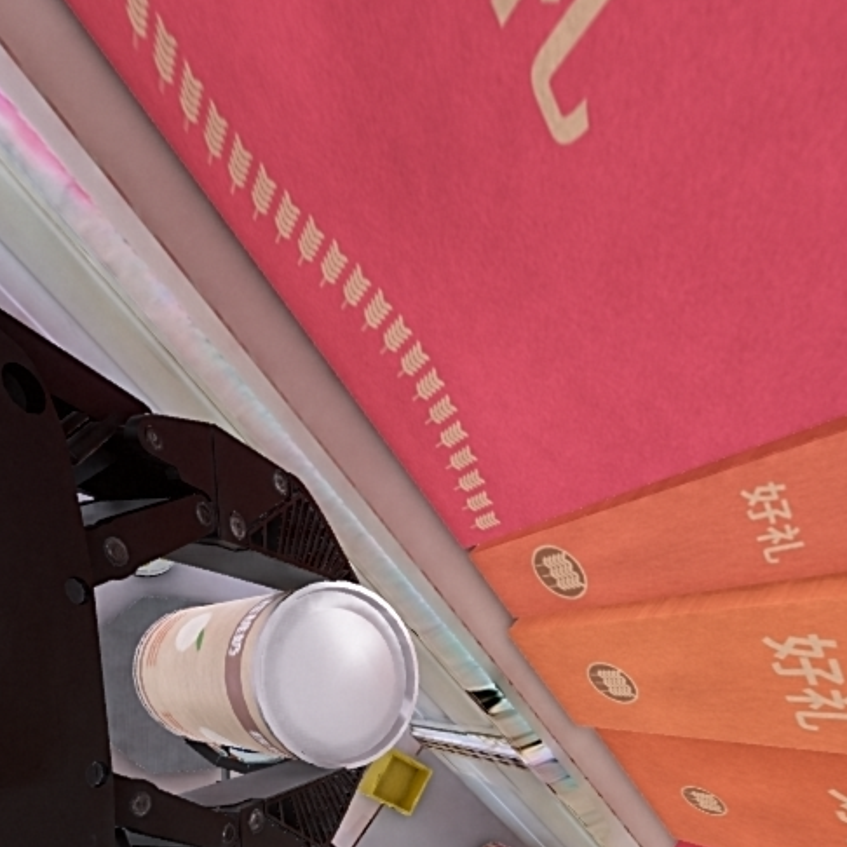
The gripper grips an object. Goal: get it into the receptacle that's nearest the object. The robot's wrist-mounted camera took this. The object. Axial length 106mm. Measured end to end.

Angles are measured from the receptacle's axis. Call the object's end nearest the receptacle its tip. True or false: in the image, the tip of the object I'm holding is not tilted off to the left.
False
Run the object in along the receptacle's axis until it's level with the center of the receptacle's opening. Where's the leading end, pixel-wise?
(209, 675)
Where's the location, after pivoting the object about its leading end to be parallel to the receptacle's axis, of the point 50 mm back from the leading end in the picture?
(233, 675)
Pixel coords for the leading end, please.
(212, 675)
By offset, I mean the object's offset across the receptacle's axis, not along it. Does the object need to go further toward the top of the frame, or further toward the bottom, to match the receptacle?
Further toward the bottom
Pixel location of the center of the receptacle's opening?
(261, 697)
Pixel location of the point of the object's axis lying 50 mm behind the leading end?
(265, 676)
